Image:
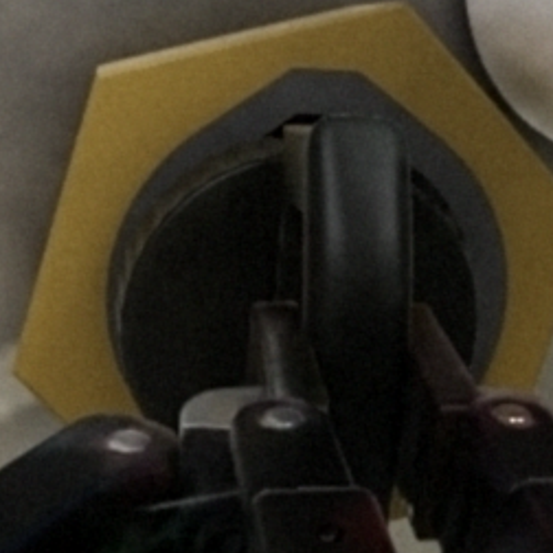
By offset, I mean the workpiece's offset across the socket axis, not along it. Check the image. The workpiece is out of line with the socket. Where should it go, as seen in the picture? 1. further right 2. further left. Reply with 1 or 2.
1
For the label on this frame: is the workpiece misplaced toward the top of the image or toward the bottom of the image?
Top
